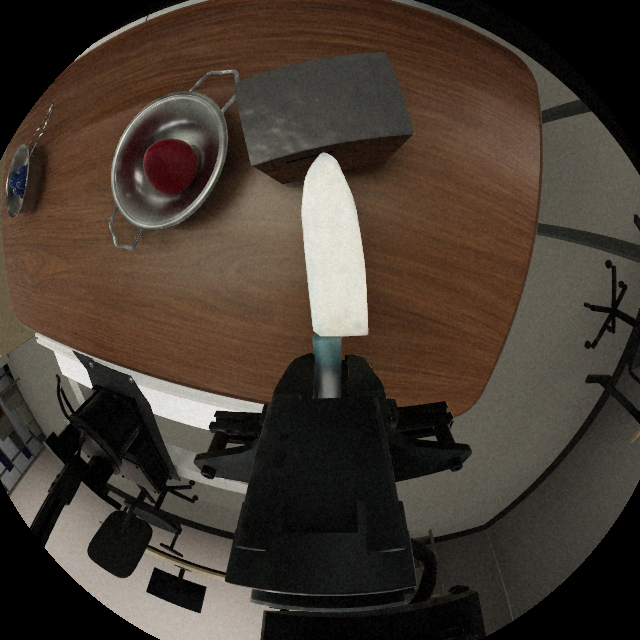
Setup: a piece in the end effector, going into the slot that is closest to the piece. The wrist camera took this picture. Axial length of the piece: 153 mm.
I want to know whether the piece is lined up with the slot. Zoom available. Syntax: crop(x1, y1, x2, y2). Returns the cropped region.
crop(200, 40, 480, 320)
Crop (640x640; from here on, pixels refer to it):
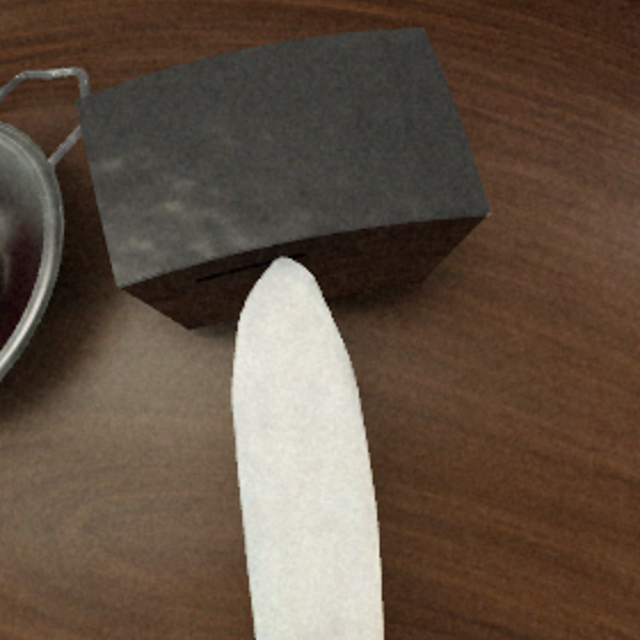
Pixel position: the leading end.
(284, 257)
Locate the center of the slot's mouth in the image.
(249, 267)
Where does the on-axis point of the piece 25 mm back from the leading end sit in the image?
(293, 385)
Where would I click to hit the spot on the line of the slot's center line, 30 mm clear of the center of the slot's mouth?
(283, 404)
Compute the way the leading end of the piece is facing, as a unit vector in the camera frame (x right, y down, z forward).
[-0.07, -0.92, -0.38]
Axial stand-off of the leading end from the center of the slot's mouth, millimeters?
2.2 mm
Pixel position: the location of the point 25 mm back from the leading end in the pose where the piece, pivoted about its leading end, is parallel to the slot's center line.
(314, 382)
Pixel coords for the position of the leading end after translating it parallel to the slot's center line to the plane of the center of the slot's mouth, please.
(281, 247)
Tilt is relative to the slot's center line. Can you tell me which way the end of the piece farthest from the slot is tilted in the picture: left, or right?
Left
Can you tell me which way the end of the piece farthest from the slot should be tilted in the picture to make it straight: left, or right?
Right
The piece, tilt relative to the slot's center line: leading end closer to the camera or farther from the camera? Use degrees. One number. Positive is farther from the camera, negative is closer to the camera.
1
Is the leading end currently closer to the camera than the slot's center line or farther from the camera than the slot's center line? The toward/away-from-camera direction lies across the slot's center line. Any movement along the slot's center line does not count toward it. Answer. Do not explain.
closer
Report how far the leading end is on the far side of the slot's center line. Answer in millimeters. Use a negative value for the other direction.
-9.3
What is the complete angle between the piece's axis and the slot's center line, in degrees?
9
